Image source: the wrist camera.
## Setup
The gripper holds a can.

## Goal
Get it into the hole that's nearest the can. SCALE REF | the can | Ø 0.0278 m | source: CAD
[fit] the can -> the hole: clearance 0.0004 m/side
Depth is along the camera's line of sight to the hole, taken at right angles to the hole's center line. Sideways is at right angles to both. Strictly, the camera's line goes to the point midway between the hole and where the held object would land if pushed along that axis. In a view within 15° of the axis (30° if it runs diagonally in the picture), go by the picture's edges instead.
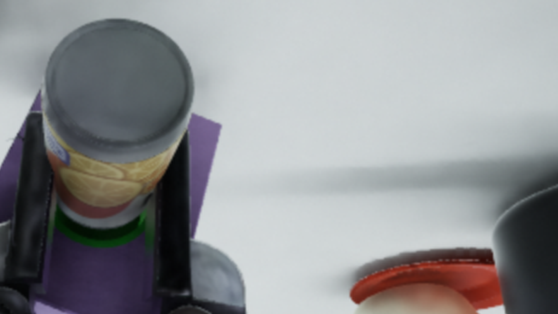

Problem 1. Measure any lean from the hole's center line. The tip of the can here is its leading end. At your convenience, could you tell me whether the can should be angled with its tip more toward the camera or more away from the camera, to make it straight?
Toward

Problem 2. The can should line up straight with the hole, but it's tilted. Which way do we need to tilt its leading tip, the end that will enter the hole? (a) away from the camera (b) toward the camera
b

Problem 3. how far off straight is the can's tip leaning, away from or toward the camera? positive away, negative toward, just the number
+8°

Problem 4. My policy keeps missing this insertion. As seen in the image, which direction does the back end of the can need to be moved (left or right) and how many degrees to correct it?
Right, 5 degrees

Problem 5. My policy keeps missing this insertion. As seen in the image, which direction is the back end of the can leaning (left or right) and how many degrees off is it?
Left, 5 degrees
